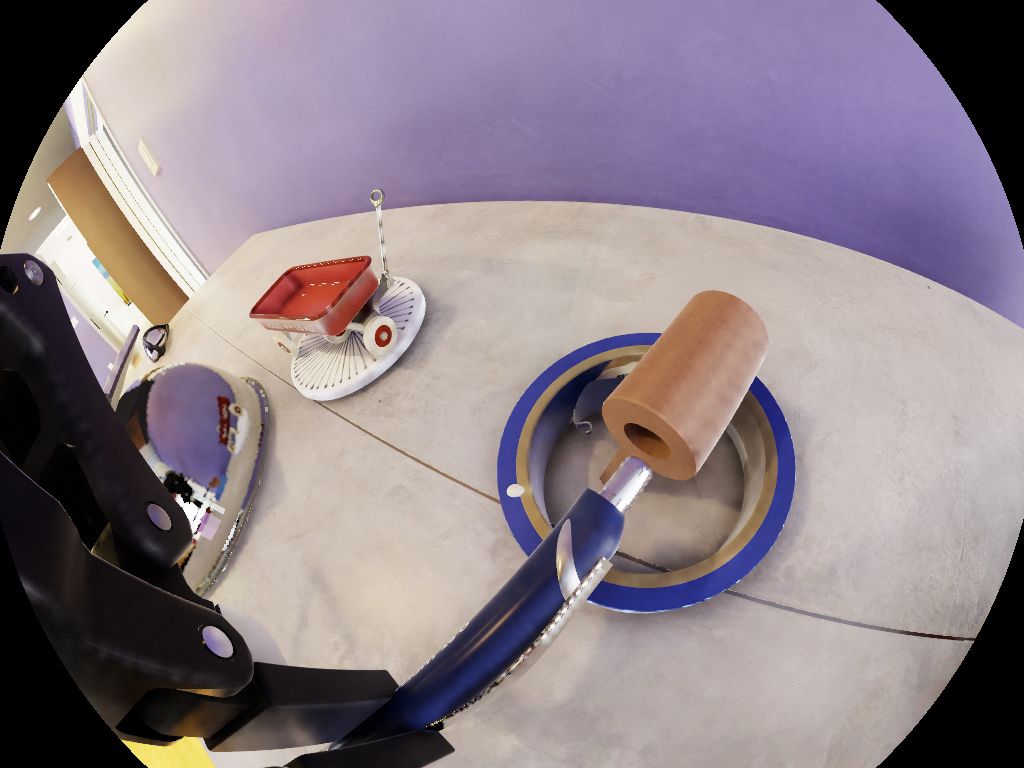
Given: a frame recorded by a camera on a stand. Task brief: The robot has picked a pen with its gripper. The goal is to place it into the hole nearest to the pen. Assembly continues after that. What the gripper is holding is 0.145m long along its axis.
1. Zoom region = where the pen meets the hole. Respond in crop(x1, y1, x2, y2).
crop(480, 320, 770, 610)
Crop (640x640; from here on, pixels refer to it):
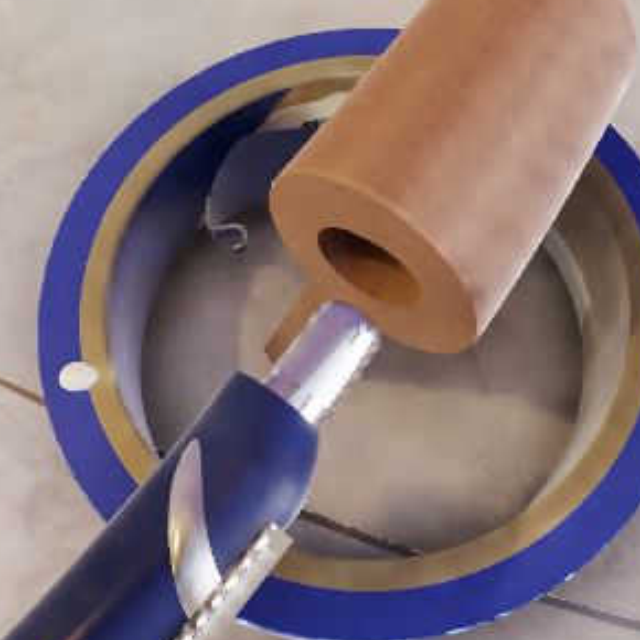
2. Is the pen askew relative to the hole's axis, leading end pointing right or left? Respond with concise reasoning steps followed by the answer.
Leading end at (358, 314)
30 mm back along its center line: (129, 599)
If it were straight, that would be at (111, 588)
The difference has a component of 20.6 px right
At about 12.43 px/mm, that's 20.6 / 12.43 = 1.7 mm
Its tail end leans asin(1.7 / 30) = 3° that way, so its leading end points left
Final answer: left
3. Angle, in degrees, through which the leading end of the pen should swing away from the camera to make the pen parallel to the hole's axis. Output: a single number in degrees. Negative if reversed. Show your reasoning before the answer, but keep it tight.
If it were straight, the pen would be seen about 69° from end-on
It's seen about 74° from end-on
Its tail end leans 74 - 69 = 5° farther from the camera, so its leading end points closer to the camera
Final answer: 5
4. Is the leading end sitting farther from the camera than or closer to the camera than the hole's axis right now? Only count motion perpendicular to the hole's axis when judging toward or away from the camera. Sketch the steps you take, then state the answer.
Leading end at (358, 314), hole at (368, 269)
Gap along the axis ≈ 8.2 mm
Pushed straight in, it lands at (411, 244)
Its miss has a component of 45.9 px closer to the camera
Scale that way ≈ 4.53 px/mm
Offset = 45.9 / 4.53 = 10.1 mm
Final answer: closer
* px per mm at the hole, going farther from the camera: 4.0
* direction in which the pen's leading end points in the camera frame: [0.65, -0.73, 0.23]
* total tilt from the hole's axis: 5°
